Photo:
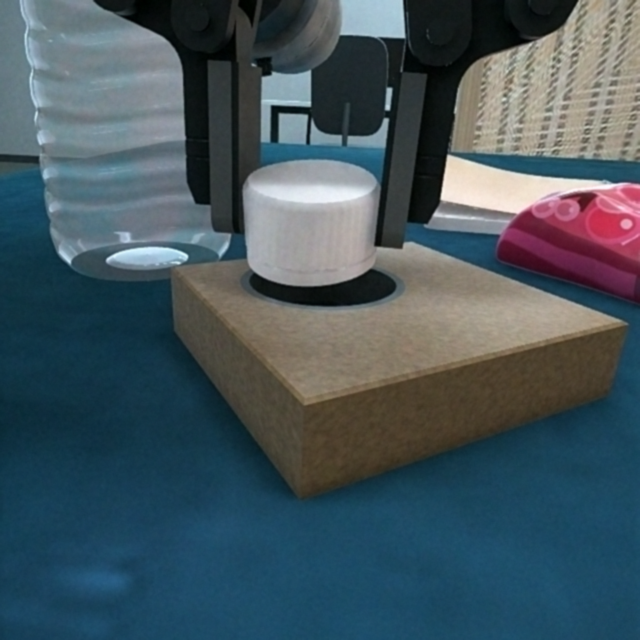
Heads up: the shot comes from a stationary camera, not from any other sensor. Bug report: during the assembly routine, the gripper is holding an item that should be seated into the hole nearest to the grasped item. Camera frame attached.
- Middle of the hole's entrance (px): (323, 281)
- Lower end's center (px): (311, 257)
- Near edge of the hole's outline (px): (322, 307)
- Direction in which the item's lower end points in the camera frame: [-0.03, 0.83, 0.55]
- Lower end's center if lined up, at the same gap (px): (324, 258)
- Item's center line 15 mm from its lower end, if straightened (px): (313, 197)
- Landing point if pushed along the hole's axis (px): (310, 279)

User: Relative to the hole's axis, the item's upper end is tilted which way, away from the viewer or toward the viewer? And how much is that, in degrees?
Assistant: 11° toward

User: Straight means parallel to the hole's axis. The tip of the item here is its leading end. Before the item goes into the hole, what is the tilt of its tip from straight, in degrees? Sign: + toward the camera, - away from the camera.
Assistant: -11°

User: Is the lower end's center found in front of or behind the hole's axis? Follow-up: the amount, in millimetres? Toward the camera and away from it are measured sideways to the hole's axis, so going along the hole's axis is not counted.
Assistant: 0.7 mm behind

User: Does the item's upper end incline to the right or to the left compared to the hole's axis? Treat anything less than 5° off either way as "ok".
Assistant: ok
